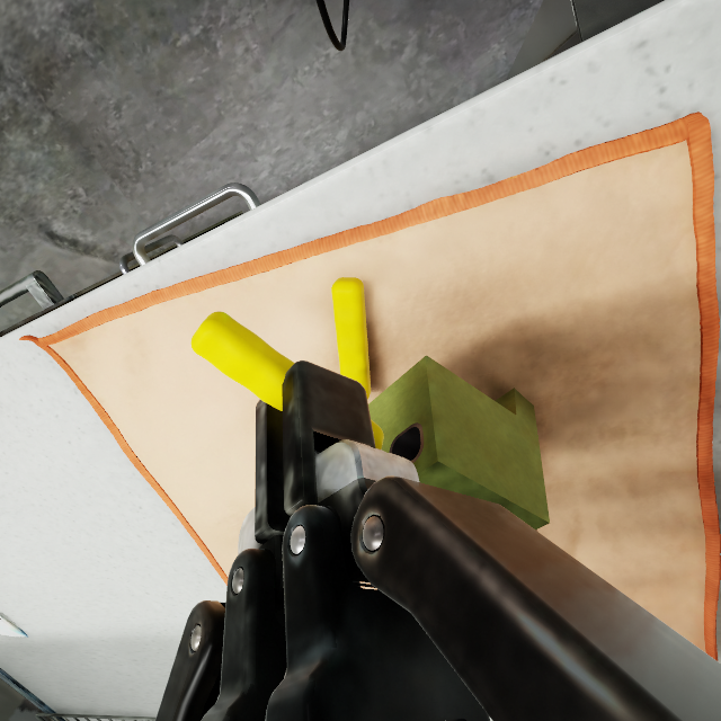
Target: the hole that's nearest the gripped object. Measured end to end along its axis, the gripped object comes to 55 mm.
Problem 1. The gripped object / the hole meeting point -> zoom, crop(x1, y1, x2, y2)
crop(230, 330, 440, 540)
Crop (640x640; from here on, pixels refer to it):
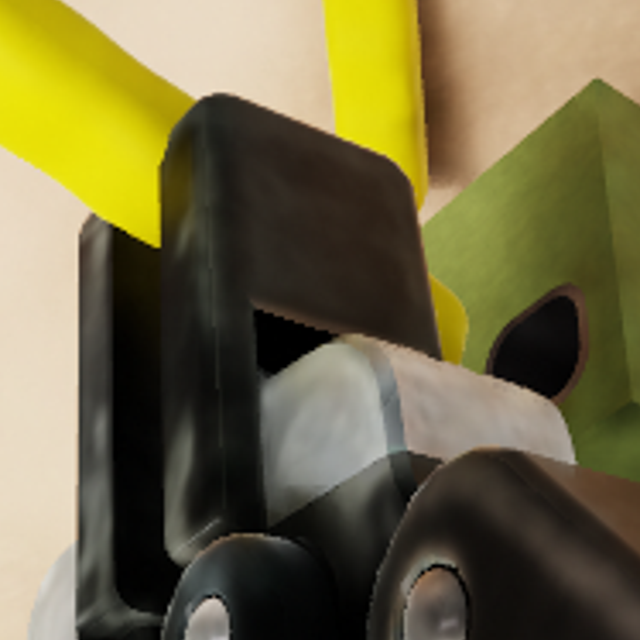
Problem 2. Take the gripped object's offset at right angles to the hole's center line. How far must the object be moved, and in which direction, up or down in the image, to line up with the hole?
5 mm up
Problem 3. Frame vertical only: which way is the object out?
Toward the bottom
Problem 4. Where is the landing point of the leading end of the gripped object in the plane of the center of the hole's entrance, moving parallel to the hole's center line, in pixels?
(521, 411)
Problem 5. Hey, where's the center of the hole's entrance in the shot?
(534, 359)
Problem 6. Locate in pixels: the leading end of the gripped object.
(440, 368)
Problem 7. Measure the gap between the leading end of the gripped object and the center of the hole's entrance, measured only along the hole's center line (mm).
10 mm
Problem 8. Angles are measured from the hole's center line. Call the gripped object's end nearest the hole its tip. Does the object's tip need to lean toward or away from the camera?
It needs to lean away from the camera.
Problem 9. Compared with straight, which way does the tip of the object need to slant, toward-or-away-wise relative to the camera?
Away from the camera
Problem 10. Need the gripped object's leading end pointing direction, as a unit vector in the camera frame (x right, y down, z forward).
[0.77, 0.59, 0.24]
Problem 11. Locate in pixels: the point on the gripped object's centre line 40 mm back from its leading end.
(68, 100)
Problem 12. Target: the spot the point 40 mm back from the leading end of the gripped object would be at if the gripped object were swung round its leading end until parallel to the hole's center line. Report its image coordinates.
(41, 157)
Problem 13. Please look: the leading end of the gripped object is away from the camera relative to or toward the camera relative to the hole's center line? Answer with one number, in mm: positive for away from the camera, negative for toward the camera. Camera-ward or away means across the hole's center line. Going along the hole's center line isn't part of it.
-2
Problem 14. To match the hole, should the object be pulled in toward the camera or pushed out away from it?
Pushed out
